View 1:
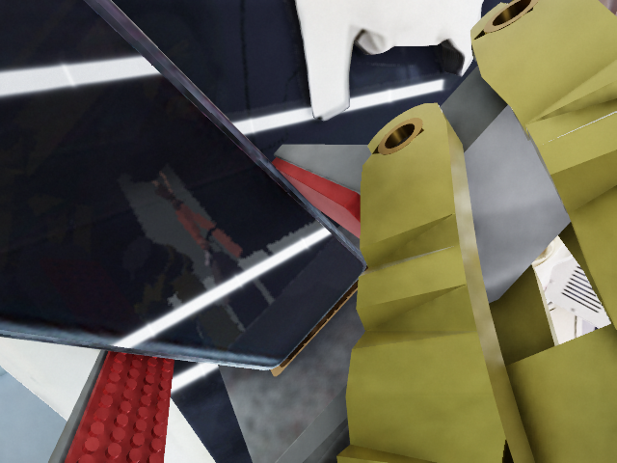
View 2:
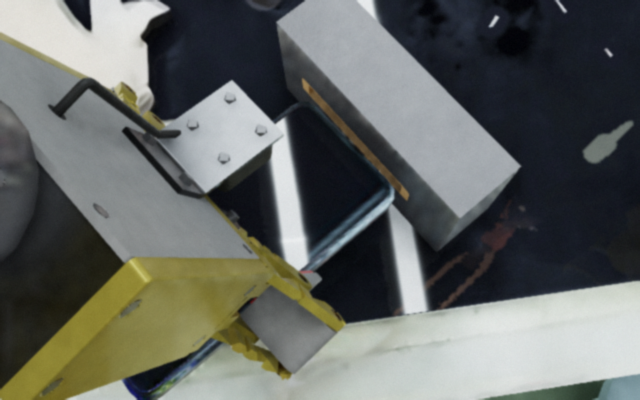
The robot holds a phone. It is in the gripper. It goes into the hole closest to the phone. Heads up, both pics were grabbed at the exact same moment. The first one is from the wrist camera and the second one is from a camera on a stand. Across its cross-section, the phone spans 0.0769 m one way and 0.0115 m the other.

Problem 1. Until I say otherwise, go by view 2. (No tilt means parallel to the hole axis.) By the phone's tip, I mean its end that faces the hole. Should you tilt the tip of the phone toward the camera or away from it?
toward
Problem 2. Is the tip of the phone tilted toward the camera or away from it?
away
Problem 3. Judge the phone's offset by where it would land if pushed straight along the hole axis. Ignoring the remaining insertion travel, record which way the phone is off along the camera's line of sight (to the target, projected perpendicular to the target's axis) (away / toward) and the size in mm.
Toward, 2.0 mm
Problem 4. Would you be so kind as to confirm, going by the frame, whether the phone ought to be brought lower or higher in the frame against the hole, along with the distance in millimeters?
Higher, 2.8 mm
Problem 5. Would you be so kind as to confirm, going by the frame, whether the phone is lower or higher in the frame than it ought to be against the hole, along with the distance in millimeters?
Lower, 2.8 mm
